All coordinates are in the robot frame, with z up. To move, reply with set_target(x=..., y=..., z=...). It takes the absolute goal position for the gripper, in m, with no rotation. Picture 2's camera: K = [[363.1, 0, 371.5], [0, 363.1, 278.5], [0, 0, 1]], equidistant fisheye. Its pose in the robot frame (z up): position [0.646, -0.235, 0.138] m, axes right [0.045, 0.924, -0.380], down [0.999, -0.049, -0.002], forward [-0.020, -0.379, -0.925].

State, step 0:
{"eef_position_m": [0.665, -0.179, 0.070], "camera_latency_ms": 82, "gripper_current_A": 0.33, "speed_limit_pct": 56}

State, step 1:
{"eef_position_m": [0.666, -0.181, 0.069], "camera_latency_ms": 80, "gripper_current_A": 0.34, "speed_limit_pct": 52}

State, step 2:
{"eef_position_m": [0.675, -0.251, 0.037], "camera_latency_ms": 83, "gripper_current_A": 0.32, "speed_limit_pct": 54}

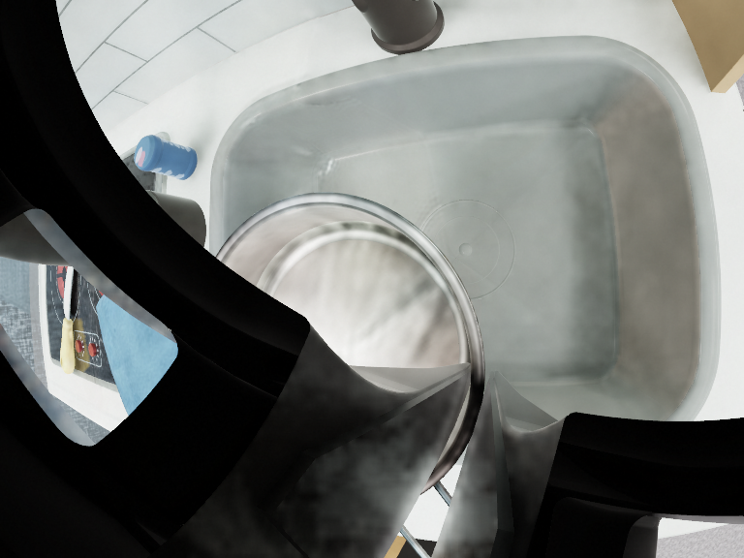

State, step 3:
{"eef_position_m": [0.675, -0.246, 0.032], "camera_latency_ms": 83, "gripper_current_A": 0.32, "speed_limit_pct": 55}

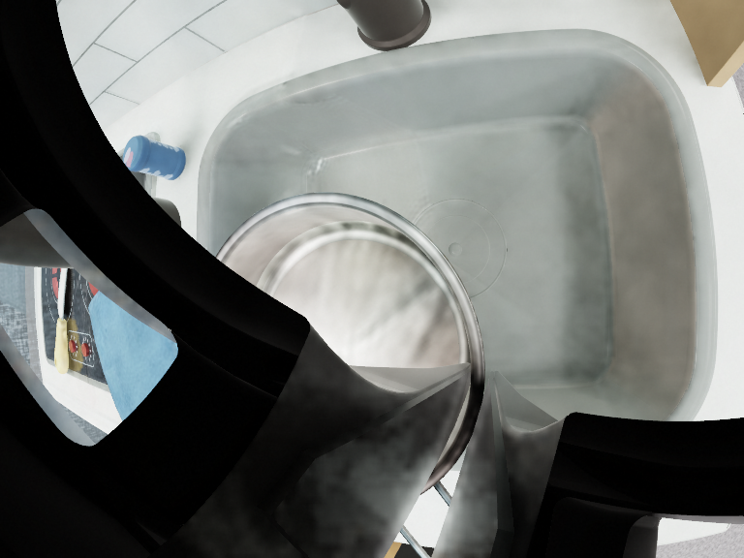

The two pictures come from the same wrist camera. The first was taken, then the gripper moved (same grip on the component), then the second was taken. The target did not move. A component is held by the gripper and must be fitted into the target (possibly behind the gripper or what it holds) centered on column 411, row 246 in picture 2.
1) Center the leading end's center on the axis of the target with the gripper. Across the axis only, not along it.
set_target(x=0.639, y=-0.227, z=0.032)
